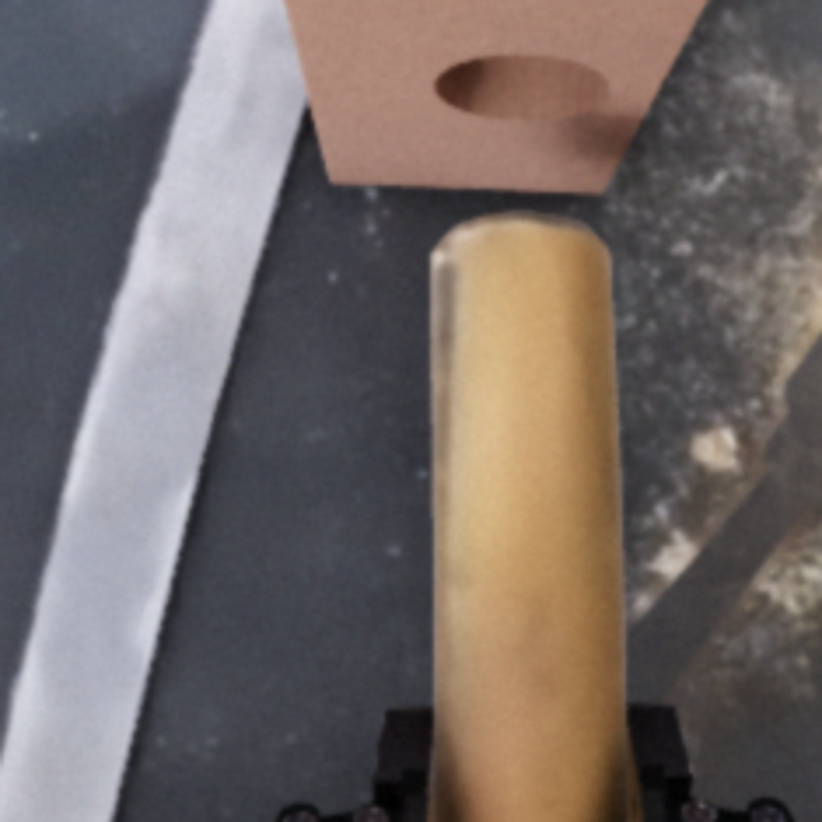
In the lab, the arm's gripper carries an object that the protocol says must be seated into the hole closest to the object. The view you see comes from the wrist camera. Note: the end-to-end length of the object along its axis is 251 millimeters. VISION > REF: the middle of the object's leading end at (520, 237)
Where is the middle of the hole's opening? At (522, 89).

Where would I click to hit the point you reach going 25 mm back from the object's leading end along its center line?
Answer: (522, 372)
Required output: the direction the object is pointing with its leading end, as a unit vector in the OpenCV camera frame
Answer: [-0.01, -0.94, 0.34]
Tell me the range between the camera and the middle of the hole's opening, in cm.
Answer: 20.3 cm
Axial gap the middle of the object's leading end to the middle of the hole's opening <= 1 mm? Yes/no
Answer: no
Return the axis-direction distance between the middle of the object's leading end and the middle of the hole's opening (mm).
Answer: 29
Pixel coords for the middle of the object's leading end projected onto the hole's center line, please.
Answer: (520, 237)
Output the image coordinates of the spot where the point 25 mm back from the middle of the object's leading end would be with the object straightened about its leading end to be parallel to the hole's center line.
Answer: (518, 376)
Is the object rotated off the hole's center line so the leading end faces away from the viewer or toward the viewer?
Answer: away
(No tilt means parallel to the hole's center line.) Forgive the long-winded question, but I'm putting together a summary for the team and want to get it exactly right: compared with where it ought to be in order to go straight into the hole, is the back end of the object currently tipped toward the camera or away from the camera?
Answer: Toward
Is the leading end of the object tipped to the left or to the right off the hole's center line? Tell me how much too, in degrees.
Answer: 1° left
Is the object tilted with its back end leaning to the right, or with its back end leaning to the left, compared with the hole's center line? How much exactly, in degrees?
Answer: 1° right
